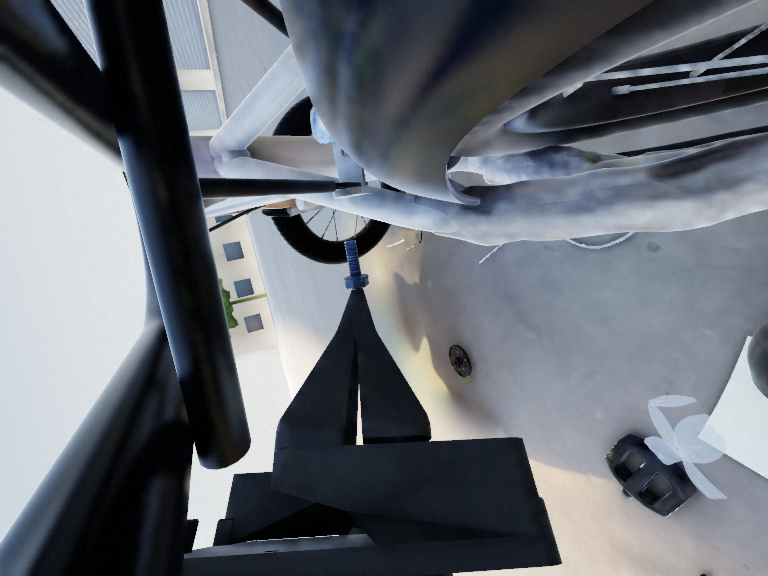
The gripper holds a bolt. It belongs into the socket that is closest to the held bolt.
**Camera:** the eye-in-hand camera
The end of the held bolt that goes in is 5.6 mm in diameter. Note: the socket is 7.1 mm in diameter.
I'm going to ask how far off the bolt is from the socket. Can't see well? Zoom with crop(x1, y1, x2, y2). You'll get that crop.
crop(290, 130, 460, 300)
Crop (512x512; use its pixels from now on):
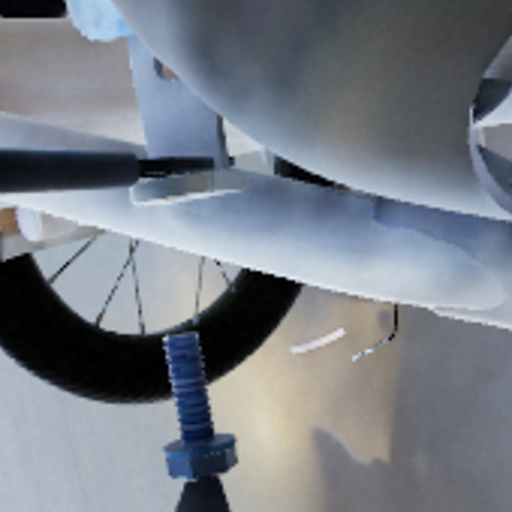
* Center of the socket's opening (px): (172, 198)
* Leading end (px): (180, 335)
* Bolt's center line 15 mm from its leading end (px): (197, 429)
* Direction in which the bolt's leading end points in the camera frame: [-0.15, -0.96, -0.24]
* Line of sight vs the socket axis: 87°
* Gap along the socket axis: 20.3 mm
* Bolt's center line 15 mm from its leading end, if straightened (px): (196, 429)
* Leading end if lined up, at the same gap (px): (195, 332)
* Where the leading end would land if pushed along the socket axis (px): (157, 200)
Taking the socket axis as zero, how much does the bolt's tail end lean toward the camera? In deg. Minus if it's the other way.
0
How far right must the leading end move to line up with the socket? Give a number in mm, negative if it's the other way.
2.3
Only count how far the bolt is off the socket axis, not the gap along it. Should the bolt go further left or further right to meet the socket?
right
